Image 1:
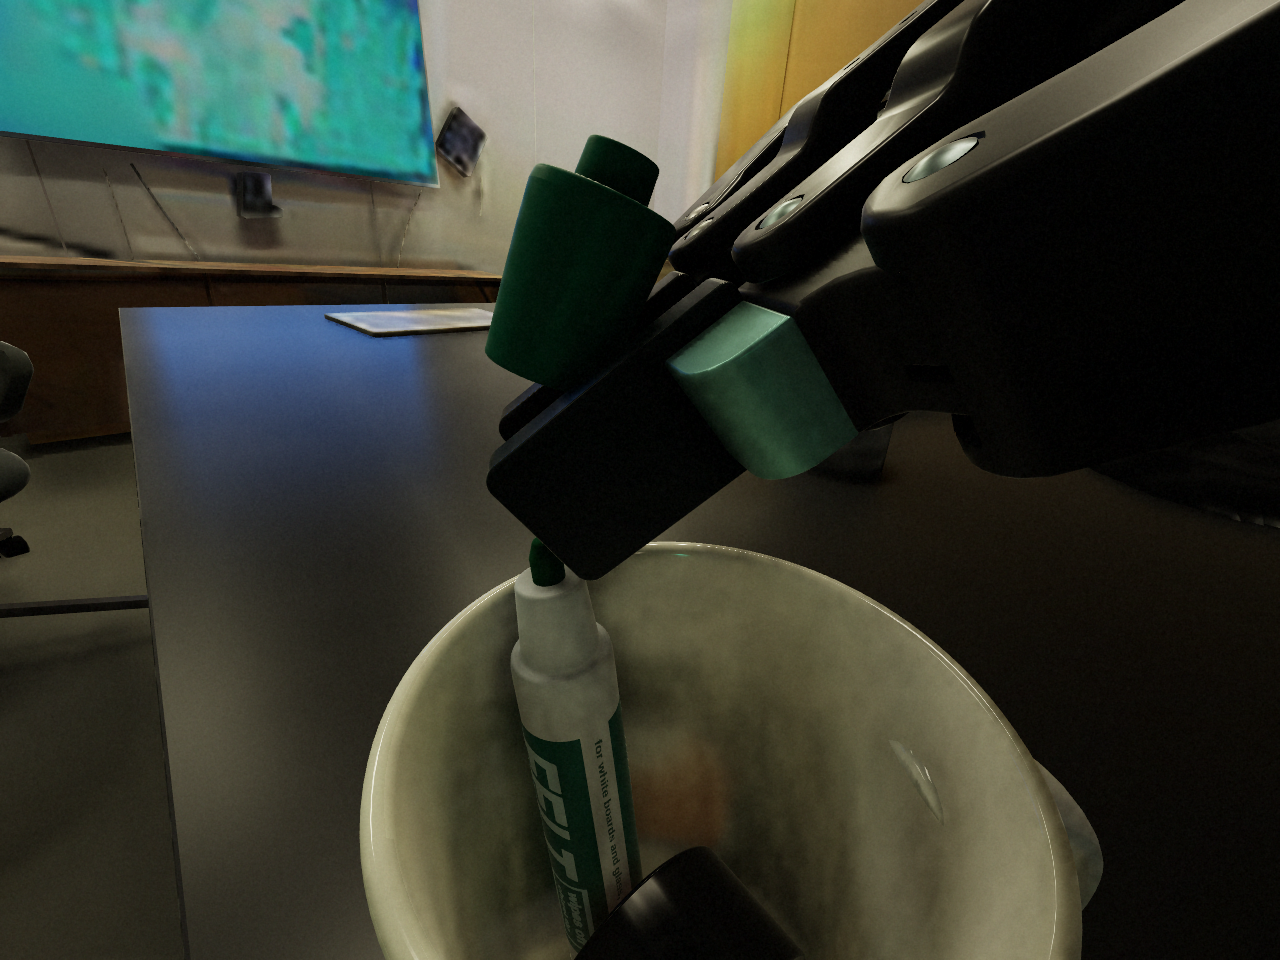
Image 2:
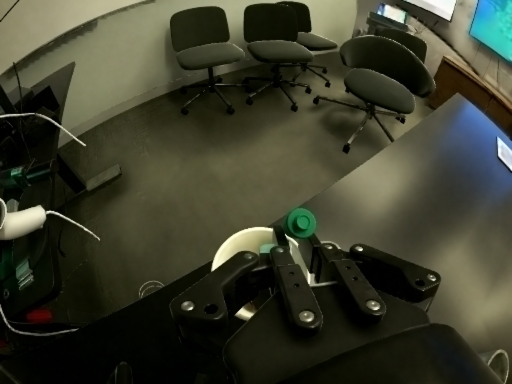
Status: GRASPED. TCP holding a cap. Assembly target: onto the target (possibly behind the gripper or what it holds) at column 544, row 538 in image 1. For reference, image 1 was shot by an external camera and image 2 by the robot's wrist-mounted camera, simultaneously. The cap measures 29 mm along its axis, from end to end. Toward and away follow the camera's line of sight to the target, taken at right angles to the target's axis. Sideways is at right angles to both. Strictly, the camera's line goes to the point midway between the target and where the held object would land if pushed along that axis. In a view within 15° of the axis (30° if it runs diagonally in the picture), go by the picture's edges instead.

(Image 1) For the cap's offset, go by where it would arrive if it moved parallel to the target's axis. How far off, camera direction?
2 mm too far from the camera.
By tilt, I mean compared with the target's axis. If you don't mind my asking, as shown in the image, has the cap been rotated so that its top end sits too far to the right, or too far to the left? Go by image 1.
Its top end sits 18.5° too far to the right.
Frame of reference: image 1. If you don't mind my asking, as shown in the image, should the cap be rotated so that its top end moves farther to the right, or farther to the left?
Its top end should move 18.5° farther to the left.
